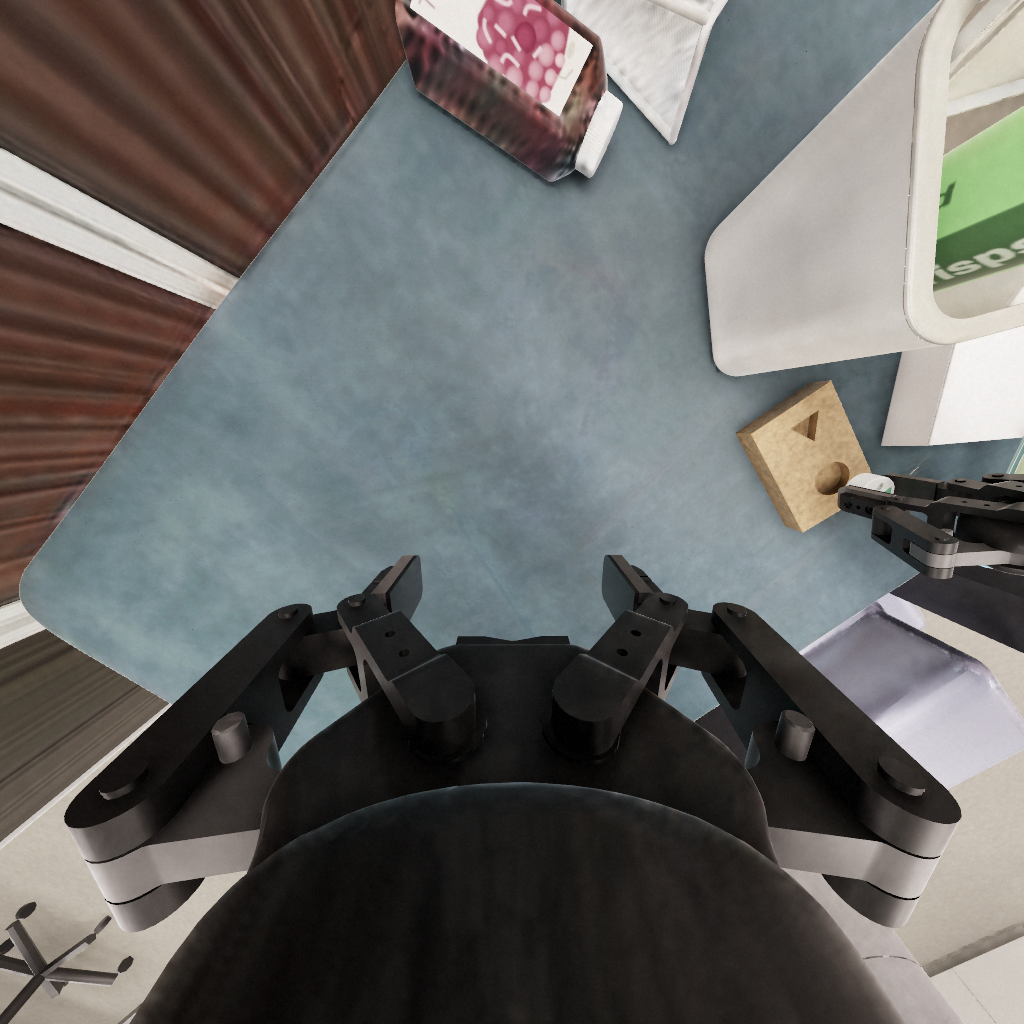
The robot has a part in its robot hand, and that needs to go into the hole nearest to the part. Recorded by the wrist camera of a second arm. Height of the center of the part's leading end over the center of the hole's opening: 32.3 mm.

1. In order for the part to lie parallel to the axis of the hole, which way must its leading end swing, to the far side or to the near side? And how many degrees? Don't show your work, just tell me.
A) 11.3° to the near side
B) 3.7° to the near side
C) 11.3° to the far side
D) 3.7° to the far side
D
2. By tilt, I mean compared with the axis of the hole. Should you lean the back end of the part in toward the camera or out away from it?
toward
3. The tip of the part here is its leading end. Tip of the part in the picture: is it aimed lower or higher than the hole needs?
higher
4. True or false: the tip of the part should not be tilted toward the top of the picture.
True
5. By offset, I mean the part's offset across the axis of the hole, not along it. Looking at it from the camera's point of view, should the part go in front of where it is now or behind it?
behind
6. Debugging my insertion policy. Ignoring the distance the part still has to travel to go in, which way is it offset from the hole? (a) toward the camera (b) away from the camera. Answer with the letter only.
a
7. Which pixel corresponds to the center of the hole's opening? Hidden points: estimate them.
(832, 478)
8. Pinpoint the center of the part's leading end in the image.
(859, 490)
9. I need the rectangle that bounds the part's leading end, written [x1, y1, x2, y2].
[842, 473, 876, 506]
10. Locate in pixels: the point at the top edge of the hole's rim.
(839, 461)
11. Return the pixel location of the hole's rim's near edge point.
(816, 475)
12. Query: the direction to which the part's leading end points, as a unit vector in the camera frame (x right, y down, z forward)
[-0.06, -0.33, 0.94]
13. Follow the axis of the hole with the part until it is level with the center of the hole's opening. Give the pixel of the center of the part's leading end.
(824, 483)
